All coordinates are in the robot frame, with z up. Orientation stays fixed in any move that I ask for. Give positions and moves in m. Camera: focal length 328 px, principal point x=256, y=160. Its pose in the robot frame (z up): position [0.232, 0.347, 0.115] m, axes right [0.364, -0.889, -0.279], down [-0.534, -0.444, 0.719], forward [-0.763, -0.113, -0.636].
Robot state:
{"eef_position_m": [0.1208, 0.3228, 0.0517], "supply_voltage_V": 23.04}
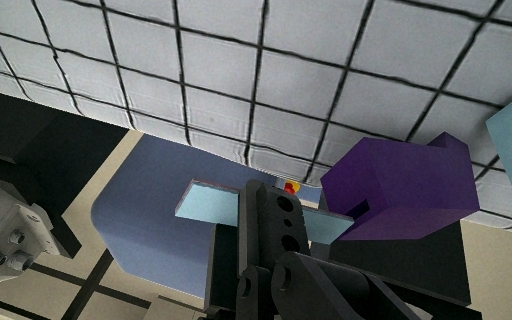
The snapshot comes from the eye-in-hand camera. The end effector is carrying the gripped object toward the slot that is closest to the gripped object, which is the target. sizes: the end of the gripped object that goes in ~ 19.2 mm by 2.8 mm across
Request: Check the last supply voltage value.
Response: 23.04 V
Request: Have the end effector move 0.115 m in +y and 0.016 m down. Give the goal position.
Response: [0.1208, 0.4378, 0.0357]
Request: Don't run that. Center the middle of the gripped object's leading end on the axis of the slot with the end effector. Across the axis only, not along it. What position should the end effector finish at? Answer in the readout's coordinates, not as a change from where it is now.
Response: [0.1270, 0.3255, 0.0462]
